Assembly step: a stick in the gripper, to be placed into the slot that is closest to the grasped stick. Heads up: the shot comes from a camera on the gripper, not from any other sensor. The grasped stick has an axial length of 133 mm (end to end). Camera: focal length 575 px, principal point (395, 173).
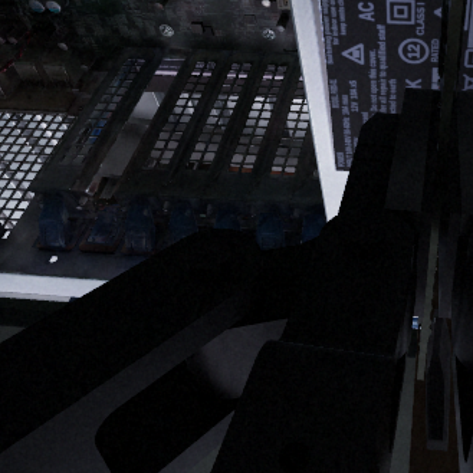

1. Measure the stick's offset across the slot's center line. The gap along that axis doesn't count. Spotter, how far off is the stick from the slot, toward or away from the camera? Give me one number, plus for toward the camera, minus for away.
-9.9 mm
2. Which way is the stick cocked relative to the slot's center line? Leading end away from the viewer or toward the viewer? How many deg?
Toward, 6.3°
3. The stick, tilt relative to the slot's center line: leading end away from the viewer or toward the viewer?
Toward
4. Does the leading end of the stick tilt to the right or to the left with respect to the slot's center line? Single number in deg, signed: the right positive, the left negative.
-1.1
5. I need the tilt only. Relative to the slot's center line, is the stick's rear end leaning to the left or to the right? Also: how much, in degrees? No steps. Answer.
Right, 1.1°
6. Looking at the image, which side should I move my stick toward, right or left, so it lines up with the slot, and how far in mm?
Right, 5.0 mm
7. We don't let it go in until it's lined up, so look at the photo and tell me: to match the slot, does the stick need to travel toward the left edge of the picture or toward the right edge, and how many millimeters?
Toward the right edge, 5.0 mm
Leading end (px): (422, 326)
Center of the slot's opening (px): (438, 373)
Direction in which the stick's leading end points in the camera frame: [-0.02, 0.74, 0.67]
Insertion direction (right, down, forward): [0.01, 0.67, 0.75]
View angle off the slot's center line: 22.9°
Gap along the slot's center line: 0.0060 m
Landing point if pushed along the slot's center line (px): (422, 336)
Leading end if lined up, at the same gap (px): (439, 364)
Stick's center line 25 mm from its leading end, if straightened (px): (425, 276)
